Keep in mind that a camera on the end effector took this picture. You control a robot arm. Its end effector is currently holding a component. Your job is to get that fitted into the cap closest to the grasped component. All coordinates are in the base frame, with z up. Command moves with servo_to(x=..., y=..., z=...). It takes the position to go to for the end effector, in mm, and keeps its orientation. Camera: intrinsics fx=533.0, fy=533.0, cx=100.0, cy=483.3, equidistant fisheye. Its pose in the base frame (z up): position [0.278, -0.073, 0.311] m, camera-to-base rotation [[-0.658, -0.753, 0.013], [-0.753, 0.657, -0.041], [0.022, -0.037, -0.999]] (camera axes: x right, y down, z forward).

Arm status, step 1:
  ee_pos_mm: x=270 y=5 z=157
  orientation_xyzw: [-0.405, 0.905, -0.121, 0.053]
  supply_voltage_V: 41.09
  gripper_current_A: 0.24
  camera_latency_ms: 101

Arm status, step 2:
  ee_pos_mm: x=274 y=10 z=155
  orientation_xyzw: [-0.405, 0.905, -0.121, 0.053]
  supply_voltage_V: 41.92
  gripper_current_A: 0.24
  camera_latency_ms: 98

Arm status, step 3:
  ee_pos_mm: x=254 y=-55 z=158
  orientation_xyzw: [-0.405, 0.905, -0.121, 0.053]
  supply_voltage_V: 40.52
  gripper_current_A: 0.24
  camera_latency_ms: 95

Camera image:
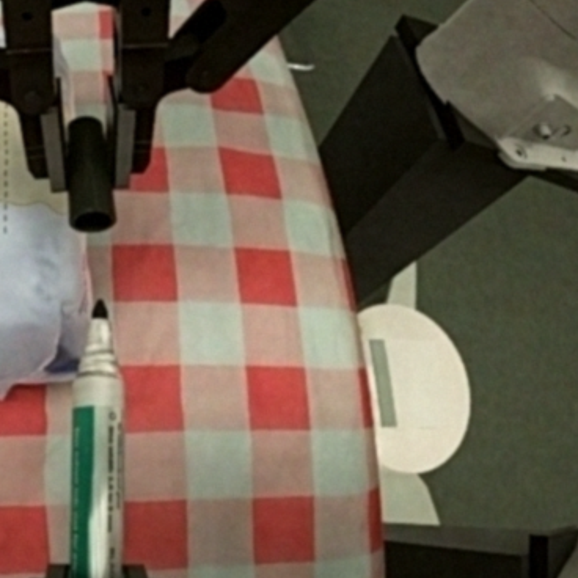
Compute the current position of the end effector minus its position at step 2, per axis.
x=-20 y=-65 z=3
